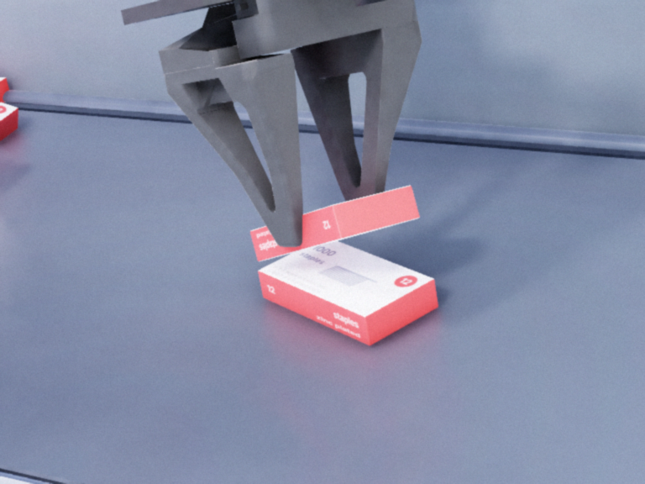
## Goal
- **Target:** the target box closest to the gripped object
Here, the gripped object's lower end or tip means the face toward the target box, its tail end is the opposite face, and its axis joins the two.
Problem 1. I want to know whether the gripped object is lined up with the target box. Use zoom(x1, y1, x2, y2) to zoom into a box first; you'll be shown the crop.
zoom(230, 90, 520, 380)
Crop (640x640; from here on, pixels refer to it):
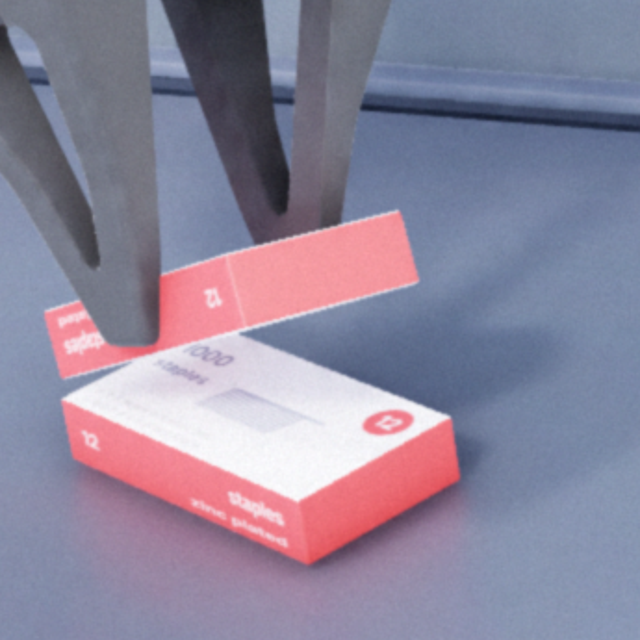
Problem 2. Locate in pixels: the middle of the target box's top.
(251, 406)
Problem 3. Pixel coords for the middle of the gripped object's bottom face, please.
(235, 332)
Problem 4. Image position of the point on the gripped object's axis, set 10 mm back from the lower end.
(220, 277)
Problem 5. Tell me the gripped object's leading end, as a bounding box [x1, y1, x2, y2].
[60, 282, 420, 380]
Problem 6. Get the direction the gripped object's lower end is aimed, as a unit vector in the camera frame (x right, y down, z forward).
[0.26, 0.97, -0.01]
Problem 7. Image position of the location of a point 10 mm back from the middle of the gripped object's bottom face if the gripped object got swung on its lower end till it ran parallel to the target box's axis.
(226, 282)
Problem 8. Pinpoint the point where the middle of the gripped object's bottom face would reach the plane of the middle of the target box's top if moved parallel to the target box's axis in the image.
(249, 418)
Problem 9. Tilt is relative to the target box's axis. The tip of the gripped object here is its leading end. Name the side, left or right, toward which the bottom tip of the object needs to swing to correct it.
left
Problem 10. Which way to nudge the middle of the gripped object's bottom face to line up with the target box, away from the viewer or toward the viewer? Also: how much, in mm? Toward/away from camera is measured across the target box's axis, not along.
away, 4.4 mm
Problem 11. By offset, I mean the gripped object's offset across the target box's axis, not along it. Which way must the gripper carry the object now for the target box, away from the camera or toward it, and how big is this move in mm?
Away from the camera, 4.4 mm.
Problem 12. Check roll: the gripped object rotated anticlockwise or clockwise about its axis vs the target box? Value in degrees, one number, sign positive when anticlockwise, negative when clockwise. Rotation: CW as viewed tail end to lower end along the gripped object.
-4
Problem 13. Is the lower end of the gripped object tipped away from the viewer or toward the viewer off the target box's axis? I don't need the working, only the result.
toward
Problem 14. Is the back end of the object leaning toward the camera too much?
No
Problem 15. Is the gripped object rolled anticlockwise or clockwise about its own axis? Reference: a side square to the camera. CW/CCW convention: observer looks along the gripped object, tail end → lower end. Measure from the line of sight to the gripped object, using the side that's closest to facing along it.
anticlockwise
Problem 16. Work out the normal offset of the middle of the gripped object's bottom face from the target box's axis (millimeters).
4.4 mm
